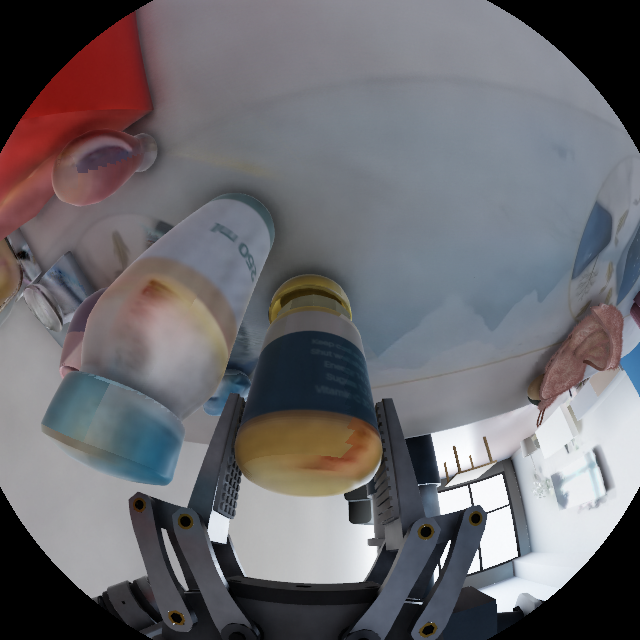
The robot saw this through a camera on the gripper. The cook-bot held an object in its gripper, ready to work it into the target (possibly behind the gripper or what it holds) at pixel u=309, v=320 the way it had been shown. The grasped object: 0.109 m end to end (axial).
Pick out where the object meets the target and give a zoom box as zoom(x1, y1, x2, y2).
zoom(190, 270, 510, 590)
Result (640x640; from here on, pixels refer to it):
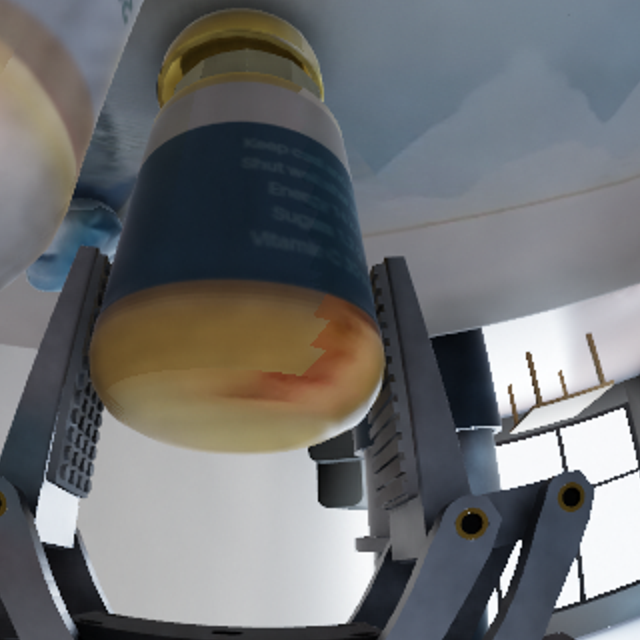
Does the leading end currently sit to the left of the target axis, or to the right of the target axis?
Right
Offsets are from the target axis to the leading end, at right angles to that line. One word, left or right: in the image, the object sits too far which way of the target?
right
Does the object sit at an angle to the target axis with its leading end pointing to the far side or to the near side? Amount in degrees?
7° to the far side
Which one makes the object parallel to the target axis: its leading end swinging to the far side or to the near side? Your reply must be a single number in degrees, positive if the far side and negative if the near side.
-7
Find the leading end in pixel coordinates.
(247, 116)
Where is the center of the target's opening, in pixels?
(239, 100)
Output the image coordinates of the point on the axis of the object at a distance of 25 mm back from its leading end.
(244, 163)
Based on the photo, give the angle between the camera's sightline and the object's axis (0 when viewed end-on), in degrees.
36
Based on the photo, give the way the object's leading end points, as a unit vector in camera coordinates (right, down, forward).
[0.01, -0.56, 0.83]
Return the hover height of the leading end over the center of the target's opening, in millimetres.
8
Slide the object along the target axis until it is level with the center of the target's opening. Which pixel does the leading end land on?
(247, 101)
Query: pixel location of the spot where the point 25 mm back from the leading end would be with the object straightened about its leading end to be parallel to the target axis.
(244, 170)
